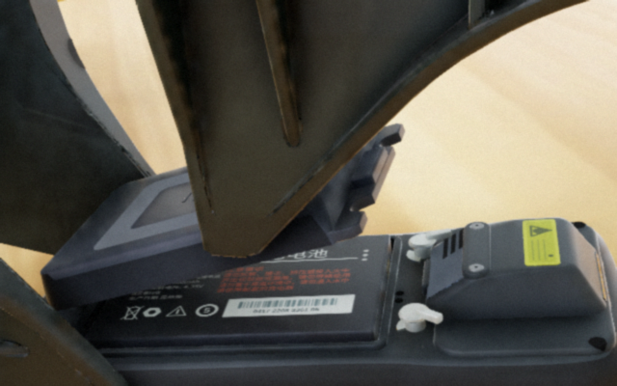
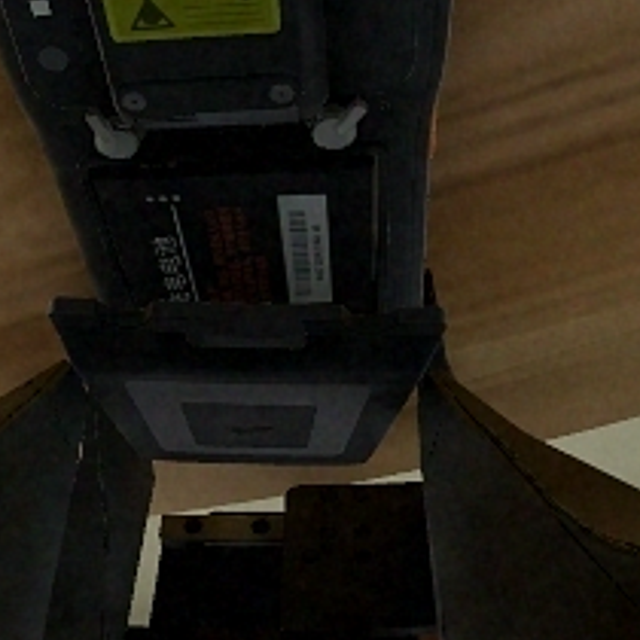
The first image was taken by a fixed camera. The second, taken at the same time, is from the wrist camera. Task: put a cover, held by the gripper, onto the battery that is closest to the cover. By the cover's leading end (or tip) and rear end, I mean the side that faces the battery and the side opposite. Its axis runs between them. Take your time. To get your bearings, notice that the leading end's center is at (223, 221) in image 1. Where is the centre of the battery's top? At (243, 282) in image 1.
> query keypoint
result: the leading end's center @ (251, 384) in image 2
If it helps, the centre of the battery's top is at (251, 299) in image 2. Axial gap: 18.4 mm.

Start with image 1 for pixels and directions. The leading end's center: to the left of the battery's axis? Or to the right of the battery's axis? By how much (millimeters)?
Left, 2.3 mm
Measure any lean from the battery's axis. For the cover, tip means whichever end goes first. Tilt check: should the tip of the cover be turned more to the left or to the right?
left
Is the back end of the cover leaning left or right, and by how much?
Left, 13°
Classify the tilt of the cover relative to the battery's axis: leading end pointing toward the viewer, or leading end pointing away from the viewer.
Toward
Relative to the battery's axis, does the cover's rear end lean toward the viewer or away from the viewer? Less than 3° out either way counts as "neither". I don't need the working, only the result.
Away
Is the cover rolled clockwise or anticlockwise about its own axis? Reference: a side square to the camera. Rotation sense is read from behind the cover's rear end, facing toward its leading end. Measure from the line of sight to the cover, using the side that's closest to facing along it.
Clockwise
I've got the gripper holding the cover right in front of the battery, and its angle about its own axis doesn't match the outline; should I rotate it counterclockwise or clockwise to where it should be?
Rotate it 6° counterclockwise.
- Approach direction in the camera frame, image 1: [0.14, 0.90, 0.41]
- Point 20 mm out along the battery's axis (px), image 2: (247, 385)
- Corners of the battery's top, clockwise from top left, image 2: (87, 181), (375, 169), (373, 384), (164, 388)
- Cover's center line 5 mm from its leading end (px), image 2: (250, 409)
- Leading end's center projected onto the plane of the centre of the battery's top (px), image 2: (254, 305)
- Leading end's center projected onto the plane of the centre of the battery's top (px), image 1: (235, 283)
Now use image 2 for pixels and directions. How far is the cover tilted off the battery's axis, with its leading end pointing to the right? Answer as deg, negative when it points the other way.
-1
